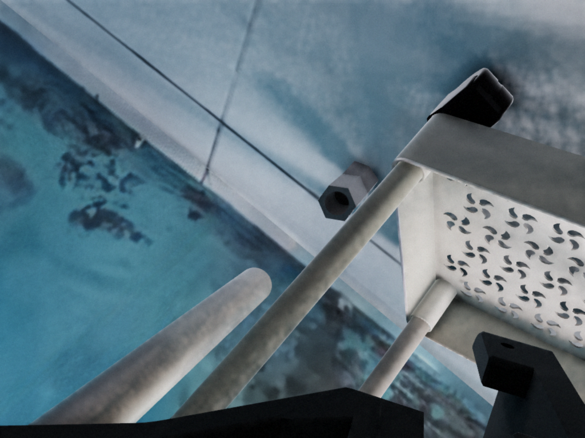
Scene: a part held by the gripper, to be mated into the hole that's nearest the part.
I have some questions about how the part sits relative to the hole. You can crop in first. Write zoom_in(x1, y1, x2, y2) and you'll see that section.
zoom_in(150, 140, 400, 390)
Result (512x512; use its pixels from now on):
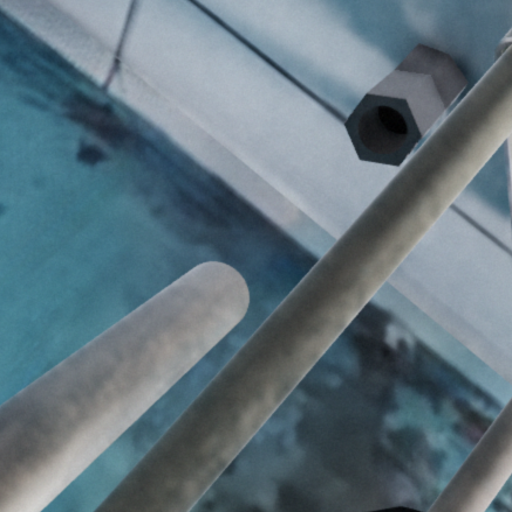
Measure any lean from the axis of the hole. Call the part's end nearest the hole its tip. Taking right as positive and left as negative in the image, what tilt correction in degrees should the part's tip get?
3°
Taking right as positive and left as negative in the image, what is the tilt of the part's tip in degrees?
-3°
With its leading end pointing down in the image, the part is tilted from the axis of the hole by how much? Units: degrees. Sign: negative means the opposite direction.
7
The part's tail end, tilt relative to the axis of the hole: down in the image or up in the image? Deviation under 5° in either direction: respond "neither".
Up
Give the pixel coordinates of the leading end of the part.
(215, 295)
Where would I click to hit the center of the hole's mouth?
(382, 130)
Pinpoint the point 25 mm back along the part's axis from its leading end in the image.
(181, 324)
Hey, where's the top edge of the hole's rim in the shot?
(383, 105)
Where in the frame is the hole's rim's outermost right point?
(407, 131)
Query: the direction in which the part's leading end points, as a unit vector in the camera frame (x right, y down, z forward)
[0.22, -0.13, 0.97]
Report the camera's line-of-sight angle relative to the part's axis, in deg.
21
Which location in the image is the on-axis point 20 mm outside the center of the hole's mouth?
(369, 143)
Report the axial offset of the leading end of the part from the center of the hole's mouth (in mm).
168.5
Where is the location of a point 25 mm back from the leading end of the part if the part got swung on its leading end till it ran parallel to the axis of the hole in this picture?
(174, 337)
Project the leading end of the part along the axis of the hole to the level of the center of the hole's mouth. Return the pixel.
(381, 129)
